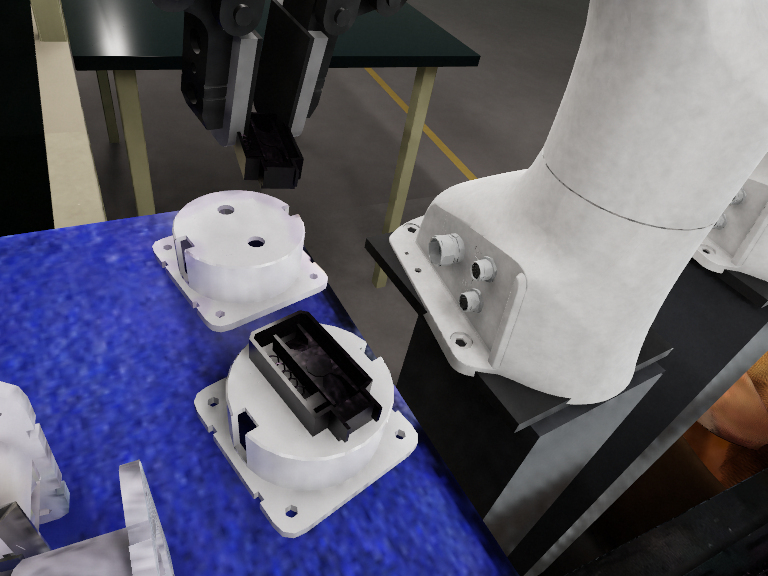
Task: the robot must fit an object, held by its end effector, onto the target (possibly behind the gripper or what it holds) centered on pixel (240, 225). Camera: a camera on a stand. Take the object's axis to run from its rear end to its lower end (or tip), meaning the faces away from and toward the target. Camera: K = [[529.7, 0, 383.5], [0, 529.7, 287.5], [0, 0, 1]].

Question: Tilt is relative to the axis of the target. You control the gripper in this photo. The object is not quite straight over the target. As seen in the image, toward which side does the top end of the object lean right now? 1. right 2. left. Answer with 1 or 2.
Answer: 1
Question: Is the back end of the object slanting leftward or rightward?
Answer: It slants rightward.
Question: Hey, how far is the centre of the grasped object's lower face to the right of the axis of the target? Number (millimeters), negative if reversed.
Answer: 7.4
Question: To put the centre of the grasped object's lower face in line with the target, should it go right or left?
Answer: Left
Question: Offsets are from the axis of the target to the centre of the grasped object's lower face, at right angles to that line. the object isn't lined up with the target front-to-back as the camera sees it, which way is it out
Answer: back, away from the camera
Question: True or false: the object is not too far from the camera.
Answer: False
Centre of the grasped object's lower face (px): (264, 158)
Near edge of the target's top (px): (239, 267)
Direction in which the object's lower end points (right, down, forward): [-0.25, 0.72, 0.65]
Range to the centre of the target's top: 17.9 cm
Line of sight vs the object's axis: 60°
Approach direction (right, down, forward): [-0.17, 0.72, 0.67]
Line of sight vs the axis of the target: 53°
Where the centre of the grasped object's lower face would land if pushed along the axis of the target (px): (263, 205)
